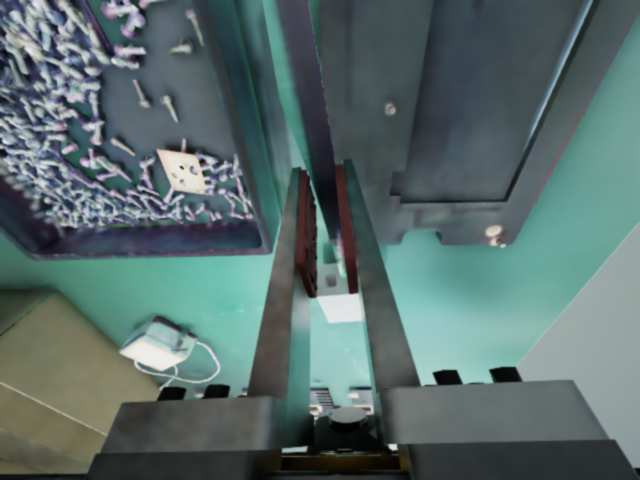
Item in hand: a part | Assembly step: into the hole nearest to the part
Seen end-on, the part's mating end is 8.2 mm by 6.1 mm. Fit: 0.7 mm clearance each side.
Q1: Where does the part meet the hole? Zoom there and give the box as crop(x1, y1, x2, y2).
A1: crop(310, 220, 410, 320)
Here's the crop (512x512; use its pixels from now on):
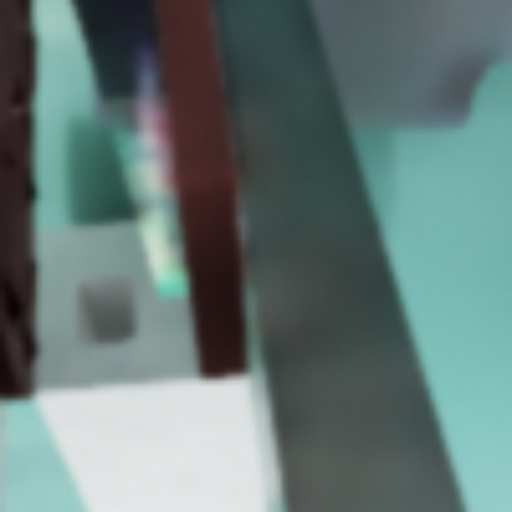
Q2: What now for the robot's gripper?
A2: Shift the part 9.3 mm to the left and 4.5 mm further from the camera. Then push it straight in.
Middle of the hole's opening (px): [106, 310]
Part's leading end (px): [172, 265]
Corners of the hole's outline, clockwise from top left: [76, 279], [133, 274], [137, 341], [78, 346]
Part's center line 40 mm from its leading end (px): [128, 49]
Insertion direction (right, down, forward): [0.18, 0.59, 0.79]
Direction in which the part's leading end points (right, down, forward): [0.18, 0.60, 0.78]
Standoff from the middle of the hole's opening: 15.1 mm
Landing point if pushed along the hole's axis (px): [184, 323]
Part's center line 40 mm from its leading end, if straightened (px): [128, 54]
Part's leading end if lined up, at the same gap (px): [88, 252]
